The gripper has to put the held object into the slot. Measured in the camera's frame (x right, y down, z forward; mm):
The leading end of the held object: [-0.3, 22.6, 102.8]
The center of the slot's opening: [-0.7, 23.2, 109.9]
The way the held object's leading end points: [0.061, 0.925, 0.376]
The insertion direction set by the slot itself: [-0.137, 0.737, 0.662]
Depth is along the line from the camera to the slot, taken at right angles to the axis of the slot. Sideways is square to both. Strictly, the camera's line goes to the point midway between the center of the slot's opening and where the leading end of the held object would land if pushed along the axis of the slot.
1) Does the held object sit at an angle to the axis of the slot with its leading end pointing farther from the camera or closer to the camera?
Closer

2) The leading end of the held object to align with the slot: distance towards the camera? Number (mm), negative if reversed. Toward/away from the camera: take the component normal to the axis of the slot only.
-4.8

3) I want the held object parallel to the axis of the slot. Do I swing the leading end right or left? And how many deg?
Left, 14 deg
